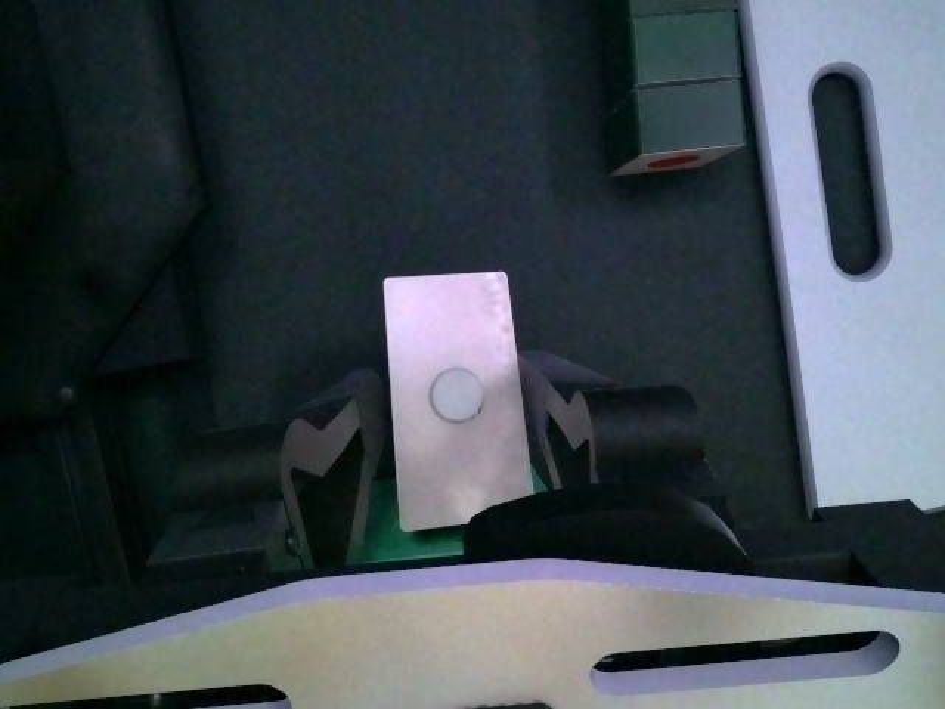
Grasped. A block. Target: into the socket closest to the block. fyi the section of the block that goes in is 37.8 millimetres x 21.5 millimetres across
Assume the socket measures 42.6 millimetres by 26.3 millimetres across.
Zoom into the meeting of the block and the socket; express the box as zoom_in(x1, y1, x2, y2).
zoom_in(310, 180, 740, 610)
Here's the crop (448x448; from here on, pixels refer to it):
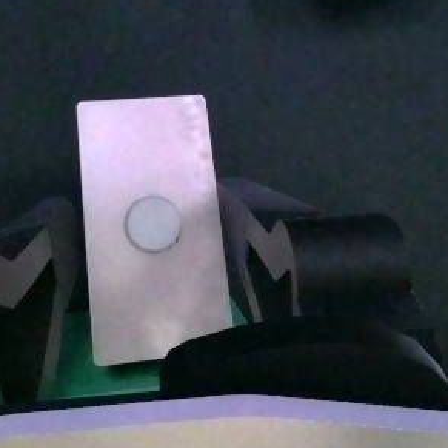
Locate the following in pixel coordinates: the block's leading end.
(160, 355)
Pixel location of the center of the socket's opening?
(159, 360)
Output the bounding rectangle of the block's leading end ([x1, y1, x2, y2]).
[93, 345, 233, 367]
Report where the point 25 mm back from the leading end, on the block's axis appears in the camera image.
(153, 265)
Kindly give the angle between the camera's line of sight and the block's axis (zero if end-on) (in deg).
83
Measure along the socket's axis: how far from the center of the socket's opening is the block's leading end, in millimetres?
2.3 mm
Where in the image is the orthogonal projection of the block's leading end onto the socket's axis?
(158, 352)
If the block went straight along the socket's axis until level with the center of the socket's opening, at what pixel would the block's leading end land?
(161, 363)
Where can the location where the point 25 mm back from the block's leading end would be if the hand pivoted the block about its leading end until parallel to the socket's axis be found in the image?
(152, 267)
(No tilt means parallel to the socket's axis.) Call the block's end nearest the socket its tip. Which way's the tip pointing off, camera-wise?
Toward the camera.
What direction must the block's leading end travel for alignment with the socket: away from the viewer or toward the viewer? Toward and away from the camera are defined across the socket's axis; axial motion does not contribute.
Away
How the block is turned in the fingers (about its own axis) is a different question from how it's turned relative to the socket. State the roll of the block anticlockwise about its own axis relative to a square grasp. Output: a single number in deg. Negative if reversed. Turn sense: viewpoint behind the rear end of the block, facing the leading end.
+7
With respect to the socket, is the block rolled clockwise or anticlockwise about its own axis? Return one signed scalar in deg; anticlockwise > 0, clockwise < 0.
+4
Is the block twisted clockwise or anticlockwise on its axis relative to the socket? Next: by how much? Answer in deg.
4° anticlockwise
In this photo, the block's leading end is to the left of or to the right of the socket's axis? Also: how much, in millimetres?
0.6 mm right
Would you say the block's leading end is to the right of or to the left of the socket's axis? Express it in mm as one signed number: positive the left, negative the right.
-0.6
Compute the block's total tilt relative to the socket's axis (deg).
12
